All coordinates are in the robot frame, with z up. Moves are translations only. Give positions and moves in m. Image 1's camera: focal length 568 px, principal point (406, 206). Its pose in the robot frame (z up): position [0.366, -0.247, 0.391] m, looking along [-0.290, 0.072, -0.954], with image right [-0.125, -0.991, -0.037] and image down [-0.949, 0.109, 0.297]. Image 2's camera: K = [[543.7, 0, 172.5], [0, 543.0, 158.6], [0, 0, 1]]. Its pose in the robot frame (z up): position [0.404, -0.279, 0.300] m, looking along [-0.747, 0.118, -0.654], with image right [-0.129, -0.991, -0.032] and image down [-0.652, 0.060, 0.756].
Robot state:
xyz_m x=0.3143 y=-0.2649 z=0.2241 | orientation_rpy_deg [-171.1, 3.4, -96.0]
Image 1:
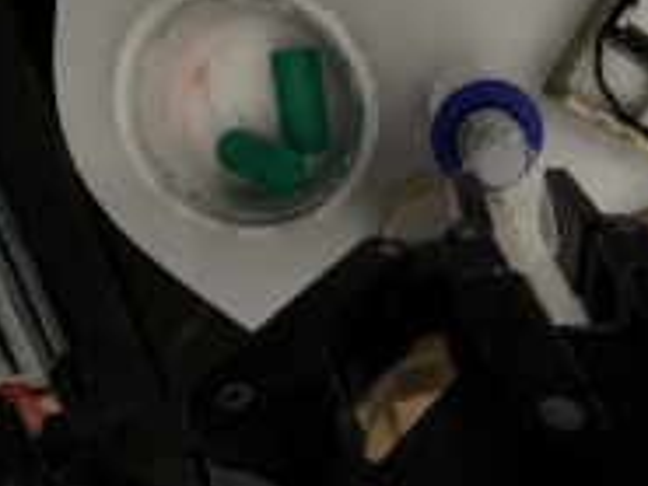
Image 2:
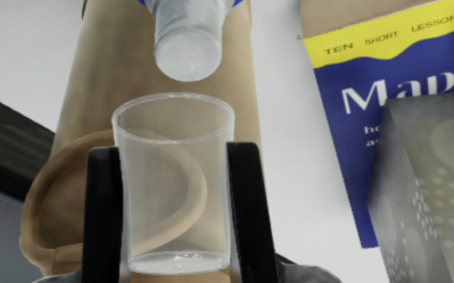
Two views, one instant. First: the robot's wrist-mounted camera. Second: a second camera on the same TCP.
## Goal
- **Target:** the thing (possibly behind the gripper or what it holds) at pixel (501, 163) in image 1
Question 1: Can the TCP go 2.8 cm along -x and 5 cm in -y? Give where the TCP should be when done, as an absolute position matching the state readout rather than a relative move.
x=0.2863 y=-0.3149 z=0.2241
